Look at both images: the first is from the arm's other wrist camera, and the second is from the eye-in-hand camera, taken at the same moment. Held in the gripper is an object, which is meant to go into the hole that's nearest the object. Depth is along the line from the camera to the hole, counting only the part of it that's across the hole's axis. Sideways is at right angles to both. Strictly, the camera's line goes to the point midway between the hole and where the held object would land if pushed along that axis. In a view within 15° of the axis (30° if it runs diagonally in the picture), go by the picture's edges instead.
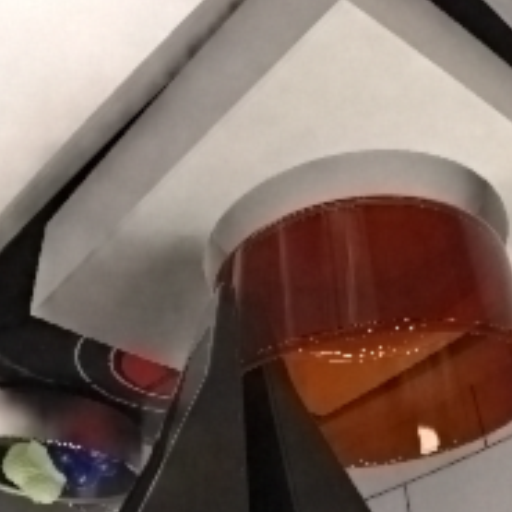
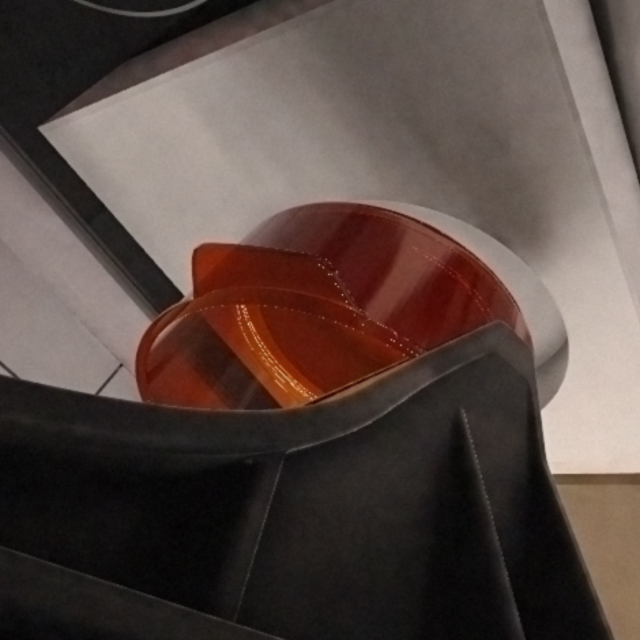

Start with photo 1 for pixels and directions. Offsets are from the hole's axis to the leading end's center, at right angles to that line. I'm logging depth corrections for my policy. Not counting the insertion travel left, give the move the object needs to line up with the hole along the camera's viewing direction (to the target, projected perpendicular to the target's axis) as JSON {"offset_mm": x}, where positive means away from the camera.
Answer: {"offset_mm": -7}
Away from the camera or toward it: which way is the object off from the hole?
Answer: away
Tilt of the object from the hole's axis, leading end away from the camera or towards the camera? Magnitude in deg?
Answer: 2° towards
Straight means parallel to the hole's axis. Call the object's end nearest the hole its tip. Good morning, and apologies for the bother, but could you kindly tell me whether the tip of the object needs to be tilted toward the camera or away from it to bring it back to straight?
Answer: Away
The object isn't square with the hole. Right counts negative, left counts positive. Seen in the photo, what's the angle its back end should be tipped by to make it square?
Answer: -2°
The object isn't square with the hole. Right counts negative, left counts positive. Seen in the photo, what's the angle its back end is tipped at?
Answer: 2°
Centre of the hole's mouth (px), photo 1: [359, 261]
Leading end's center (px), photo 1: [361, 283]
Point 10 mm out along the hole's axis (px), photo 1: [364, 291]
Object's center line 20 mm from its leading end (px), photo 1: [369, 347]
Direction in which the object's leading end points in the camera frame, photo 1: [-0.03, -0.68, 0.73]
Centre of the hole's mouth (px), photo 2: [409, 337]
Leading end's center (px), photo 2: [382, 335]
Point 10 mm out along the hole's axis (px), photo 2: [398, 365]
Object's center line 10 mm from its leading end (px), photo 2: [368, 361]
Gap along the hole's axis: 3 mm
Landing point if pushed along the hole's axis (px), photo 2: [386, 327]
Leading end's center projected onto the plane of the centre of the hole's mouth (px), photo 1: [359, 275]
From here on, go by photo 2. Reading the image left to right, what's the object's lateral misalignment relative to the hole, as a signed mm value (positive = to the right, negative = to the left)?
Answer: -7 mm
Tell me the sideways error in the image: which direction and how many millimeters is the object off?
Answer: Left, 7 mm
